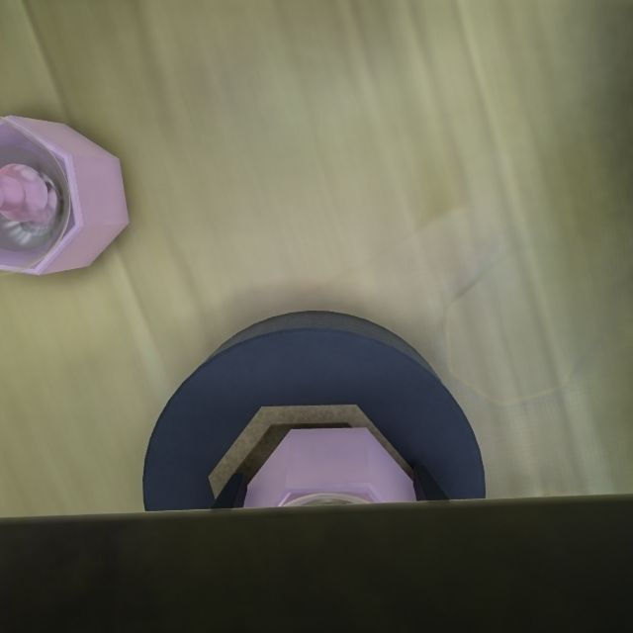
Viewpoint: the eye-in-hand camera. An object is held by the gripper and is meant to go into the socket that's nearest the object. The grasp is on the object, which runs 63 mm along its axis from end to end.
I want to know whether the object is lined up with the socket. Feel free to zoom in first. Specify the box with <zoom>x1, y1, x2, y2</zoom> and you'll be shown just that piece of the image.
<zoom>210, 283, 560, 633</zoom>
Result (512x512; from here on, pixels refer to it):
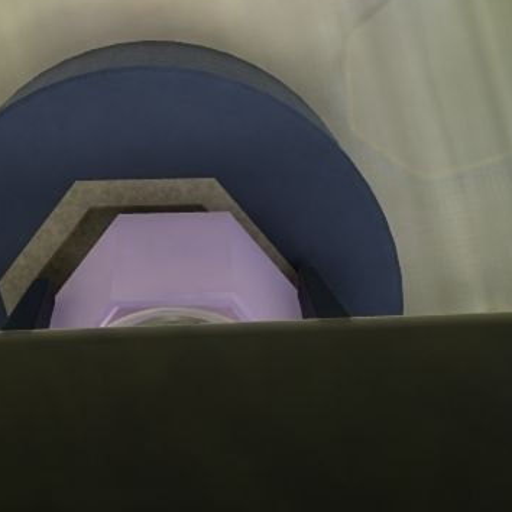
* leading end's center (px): (176, 317)
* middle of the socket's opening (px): (149, 313)
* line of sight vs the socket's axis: 29 degrees
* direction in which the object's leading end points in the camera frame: [0.02, -0.14, 0.99]
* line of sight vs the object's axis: 28 degrees
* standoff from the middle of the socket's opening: 1.0 mm
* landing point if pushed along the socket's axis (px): (176, 315)
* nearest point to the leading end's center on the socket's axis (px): (149, 316)

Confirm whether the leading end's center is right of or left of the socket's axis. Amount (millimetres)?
right, 5.6 mm

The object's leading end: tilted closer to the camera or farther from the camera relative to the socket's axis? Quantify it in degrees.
farther, 1 degree

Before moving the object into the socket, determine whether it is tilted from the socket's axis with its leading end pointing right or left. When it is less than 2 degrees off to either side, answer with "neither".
neither
